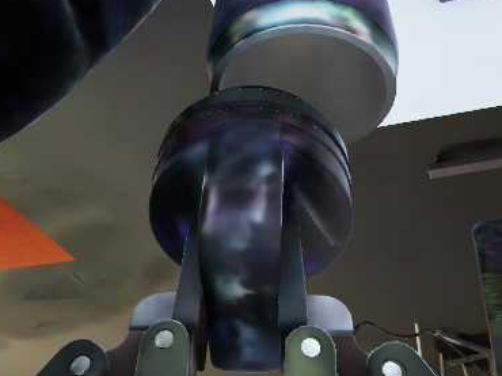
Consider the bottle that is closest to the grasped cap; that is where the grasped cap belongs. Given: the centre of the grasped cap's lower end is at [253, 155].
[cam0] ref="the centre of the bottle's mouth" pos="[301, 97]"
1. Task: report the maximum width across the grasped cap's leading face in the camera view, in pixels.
164 px
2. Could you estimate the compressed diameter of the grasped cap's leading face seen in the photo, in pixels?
129 px
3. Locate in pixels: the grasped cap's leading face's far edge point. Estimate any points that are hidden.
[254, 215]
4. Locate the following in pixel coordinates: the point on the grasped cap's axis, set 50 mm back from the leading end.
[247, 251]
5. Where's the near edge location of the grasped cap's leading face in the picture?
[252, 85]
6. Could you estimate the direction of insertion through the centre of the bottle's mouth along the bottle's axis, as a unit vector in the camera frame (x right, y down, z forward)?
[0.06, -0.68, 0.73]
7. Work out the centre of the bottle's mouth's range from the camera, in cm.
20.5 cm
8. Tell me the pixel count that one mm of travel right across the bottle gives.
2.4
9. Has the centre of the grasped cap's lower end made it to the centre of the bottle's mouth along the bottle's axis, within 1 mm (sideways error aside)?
no
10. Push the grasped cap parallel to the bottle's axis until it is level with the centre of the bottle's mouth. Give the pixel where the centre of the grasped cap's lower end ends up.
[255, 124]
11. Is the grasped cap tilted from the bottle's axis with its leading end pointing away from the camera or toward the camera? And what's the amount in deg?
away, 15°
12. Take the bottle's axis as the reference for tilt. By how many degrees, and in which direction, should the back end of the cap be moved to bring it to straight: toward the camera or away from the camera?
15°, away from the camera
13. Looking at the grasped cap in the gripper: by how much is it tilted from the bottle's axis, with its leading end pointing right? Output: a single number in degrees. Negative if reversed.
-1
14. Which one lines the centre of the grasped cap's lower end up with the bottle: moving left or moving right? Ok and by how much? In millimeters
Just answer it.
right, 20 mm
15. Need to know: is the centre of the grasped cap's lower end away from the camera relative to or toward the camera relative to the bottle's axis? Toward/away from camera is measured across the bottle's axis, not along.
away
